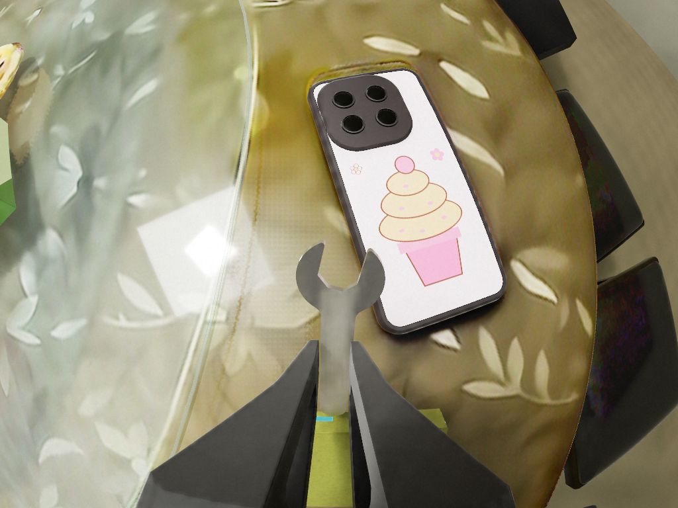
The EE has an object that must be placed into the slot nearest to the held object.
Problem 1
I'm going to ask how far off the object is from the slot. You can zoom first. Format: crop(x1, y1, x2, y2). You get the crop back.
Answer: crop(270, 320, 410, 460)
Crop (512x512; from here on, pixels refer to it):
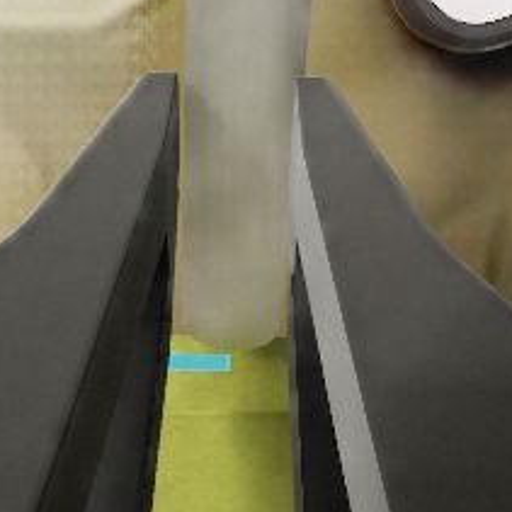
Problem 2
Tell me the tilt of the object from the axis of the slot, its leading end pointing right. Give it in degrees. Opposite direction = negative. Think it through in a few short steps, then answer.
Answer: Leading end at x=229, y=344
30 mm back along its center line: x=238, y=170
If it were straight, that would be at x=235, y=119
The difference has a component of 2.1 px right
At about 10.15 px/mm, that's 2.1 / 10.15 = 0.2 mm
Its back end leans asin(0.2 / 30) = 0° that way
Answer: 0
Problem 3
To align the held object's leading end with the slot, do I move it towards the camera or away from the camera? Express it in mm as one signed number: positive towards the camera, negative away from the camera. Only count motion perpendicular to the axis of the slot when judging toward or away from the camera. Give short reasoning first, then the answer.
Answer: Leading end at x=229, y=344, slot at x=175, y=361
Gap along the axis ≈ 5.6 mm
Pushed straight in, it lands at x=228, y=379
Its miss has a component of 17.4 px towards the camera
Scale that way ≈ 5.5 px/mm
Offset = 17.4 / 5.5 = 3.2 mm
Answer: -3.2
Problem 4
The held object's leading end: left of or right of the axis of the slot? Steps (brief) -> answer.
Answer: Leading end at x=229, y=344, slot at x=175, y=361
Gap along the axis ≈ 5.6 mm
Pushed straight in, it lands at x=228, y=379
Its miss has a component of 53.9 px right
Scale that way ≈ 8.66 px/mm
Offset = 53.9 / 8.66 = 6.2 mm
Answer: right
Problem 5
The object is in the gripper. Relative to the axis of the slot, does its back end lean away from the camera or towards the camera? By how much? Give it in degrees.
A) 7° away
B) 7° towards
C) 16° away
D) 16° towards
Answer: D
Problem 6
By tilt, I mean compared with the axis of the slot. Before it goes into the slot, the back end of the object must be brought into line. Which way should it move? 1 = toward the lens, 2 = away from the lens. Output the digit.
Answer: 2
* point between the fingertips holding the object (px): x=235, y=124
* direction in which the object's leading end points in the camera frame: [-0.04, 0.87, 0.48]
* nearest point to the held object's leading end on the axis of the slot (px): x=174, y=326
